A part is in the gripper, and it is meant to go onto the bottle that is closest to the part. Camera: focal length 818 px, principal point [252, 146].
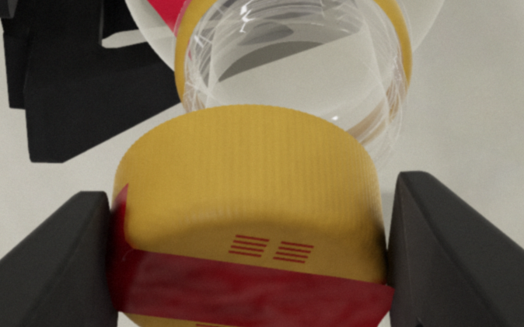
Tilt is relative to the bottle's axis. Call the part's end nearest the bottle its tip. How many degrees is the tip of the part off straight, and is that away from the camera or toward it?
14°, toward the camera
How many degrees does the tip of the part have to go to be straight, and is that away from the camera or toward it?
14°, away from the camera
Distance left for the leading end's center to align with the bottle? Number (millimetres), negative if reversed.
-6
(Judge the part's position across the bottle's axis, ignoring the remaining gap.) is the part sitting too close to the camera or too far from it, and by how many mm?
too far from the camera, 4 mm
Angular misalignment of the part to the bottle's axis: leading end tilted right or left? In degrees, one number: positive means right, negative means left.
-1
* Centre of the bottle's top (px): [296, 124]
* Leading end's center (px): [246, 194]
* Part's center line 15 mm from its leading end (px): [247, 313]
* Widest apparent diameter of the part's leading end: 264 px
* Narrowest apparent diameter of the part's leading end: 162 px
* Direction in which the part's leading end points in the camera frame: [-0.01, -0.76, 0.65]
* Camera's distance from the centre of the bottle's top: 9.6 cm
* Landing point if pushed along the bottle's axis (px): [247, 153]
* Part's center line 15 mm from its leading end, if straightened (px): [243, 291]
